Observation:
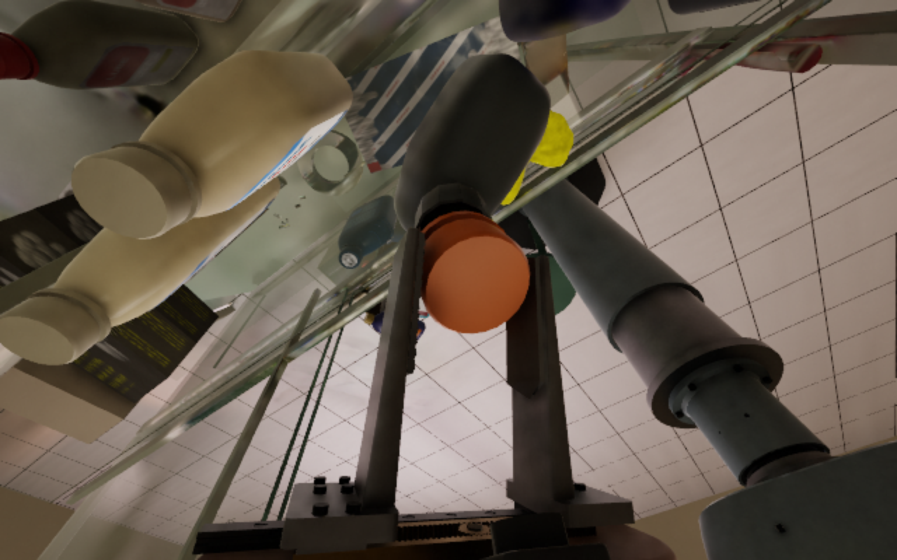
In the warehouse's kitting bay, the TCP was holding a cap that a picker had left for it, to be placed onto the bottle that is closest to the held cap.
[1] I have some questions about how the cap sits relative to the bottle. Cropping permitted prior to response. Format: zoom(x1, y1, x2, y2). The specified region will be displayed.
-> zoom(360, 140, 560, 340)
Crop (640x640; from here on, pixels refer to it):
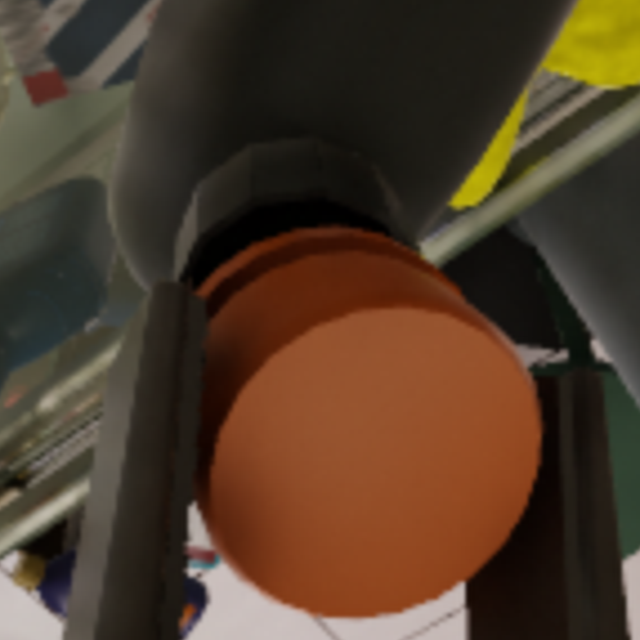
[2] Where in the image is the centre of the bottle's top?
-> [301, 314]
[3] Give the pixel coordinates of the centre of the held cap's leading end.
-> [320, 388]
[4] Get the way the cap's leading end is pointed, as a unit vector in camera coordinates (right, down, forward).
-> [-0.22, -0.40, 0.89]
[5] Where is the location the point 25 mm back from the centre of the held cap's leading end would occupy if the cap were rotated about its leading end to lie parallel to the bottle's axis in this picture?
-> [336, 490]
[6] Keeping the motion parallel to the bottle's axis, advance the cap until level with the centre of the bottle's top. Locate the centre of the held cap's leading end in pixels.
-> [311, 333]
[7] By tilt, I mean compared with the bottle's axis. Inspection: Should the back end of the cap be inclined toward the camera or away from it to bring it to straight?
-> The back end should be inclined 7° away from the camera.
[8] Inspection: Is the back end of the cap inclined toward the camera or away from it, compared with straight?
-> The back end is inclined 7° toward the camera.
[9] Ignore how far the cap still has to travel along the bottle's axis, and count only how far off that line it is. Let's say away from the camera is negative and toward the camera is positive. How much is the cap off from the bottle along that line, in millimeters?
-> -3.4 mm
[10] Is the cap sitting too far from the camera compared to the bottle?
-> Yes
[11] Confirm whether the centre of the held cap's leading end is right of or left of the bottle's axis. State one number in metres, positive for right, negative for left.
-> 0.0011
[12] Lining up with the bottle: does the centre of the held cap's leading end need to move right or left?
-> Left
